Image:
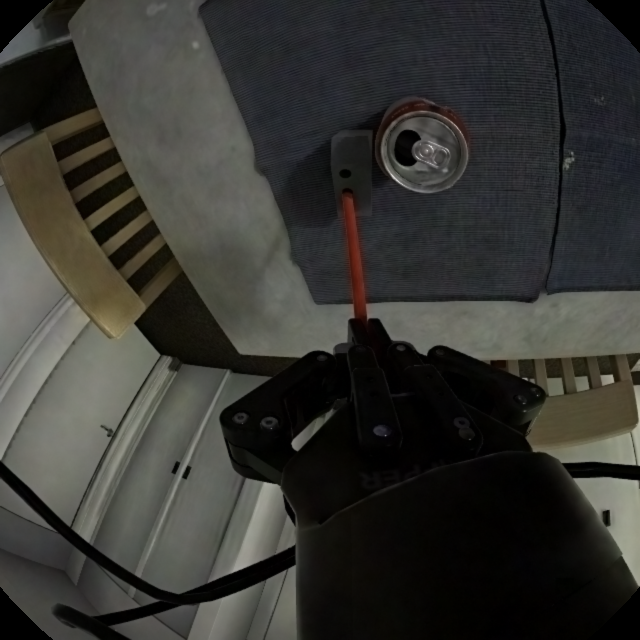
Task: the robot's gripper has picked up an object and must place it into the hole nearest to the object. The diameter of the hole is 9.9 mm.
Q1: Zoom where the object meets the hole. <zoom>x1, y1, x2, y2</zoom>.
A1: <zoom>290, 160, 390, 260</zoom>
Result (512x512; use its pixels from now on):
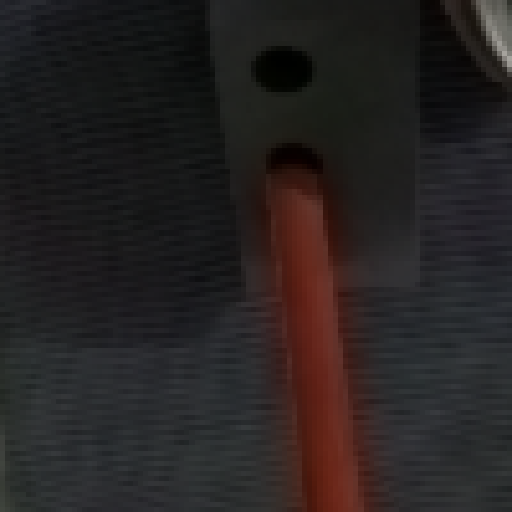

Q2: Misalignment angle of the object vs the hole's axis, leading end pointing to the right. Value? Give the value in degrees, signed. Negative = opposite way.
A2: -5

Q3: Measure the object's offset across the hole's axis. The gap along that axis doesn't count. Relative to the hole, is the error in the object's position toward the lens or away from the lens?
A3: Toward the lens

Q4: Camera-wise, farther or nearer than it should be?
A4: Nearer

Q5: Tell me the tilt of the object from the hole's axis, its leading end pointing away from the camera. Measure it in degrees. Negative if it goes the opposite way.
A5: 1

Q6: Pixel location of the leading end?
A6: (291, 178)

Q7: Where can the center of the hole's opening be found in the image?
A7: (292, 165)

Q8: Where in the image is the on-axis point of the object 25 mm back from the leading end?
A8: (306, 288)

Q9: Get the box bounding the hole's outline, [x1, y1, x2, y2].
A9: [263, 144, 321, 185]

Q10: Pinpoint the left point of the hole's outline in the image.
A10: (263, 165)

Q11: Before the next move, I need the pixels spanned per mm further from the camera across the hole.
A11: 4.2

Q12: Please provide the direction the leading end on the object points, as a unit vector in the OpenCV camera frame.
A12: [-0.03, -0.93, 0.37]

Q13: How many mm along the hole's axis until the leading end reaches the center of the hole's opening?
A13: 7.9 mm

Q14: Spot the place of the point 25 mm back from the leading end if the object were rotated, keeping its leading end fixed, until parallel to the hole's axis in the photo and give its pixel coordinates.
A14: (292, 290)

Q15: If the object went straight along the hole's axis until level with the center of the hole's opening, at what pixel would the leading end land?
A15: (291, 146)
